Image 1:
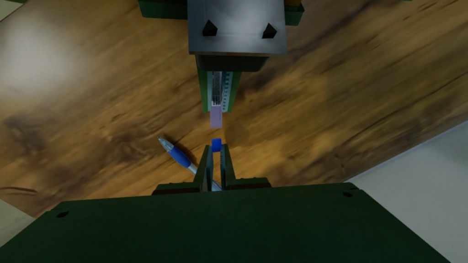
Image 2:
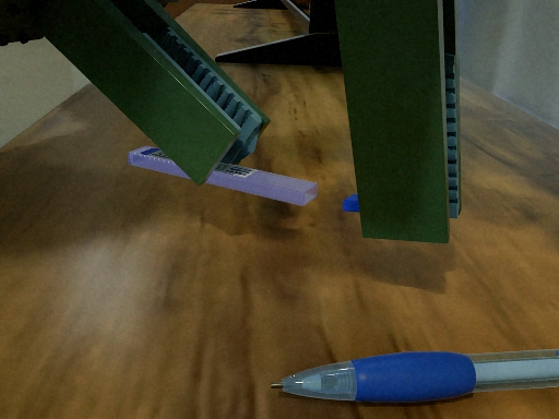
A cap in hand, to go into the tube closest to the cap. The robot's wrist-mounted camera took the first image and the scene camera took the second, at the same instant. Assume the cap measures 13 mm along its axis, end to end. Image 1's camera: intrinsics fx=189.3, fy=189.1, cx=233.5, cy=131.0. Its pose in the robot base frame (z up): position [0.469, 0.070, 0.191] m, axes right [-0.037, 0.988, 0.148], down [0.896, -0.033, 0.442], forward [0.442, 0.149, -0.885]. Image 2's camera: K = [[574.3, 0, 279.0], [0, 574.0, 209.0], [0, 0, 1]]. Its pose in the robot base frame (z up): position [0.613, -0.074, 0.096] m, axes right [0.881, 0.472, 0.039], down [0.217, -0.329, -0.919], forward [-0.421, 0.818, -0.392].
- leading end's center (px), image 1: (216, 139)
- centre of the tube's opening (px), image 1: (216, 127)
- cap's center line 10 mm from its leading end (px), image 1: (216, 148)
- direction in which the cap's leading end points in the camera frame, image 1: [-0.02, -0.95, -0.31]
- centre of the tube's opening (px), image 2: (310, 194)
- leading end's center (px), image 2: (347, 202)
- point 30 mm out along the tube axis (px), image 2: (403, 215)
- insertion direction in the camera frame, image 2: [-0.88, -0.22, 0.42]
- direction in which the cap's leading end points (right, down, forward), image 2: [-0.89, -0.06, 0.44]
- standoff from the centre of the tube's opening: 12 mm
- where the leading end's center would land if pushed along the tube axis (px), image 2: (310, 193)
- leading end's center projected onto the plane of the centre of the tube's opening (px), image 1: (216, 127)

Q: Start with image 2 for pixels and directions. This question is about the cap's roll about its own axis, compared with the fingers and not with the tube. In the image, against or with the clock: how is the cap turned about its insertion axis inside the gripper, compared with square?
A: with the clock

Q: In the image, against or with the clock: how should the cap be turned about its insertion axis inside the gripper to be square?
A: against the clock

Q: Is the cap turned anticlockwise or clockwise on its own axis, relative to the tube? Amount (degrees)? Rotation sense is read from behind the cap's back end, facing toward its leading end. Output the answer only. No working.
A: 5 deg clockwise

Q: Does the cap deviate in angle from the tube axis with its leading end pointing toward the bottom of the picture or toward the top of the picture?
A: down

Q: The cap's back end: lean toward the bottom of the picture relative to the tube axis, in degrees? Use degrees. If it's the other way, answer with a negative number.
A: -9
